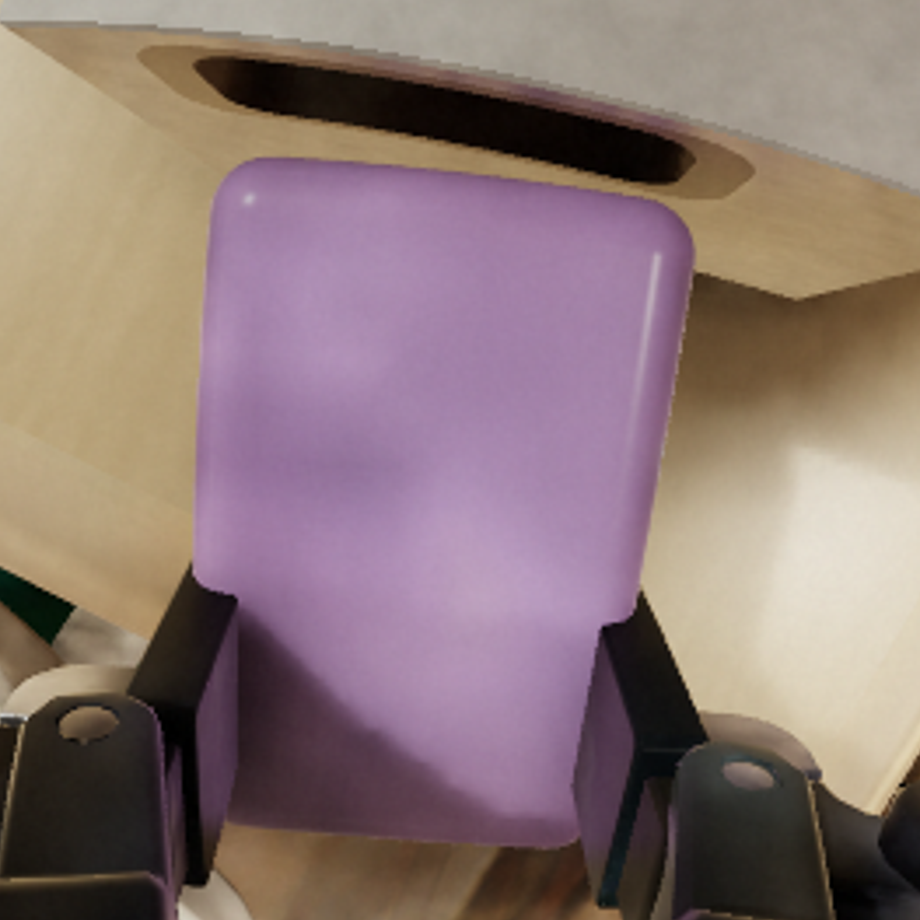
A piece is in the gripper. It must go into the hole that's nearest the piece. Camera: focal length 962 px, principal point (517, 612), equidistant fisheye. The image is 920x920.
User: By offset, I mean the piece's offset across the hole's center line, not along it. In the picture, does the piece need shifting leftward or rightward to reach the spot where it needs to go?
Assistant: It needs shifting leftward.
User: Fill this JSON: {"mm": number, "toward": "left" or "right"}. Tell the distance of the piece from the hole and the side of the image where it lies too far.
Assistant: {"mm": 3.2, "toward": "right"}
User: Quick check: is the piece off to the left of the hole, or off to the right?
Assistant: It's off to the right.
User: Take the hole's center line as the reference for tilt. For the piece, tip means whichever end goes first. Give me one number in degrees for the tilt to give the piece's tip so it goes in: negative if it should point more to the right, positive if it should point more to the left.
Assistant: -6.0°
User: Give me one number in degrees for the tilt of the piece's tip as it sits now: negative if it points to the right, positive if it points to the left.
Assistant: +6.0°
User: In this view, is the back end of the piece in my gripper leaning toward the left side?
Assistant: No
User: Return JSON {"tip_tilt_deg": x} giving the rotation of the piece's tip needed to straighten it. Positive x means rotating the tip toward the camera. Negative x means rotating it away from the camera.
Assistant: {"tip_tilt_deg": -8.2}
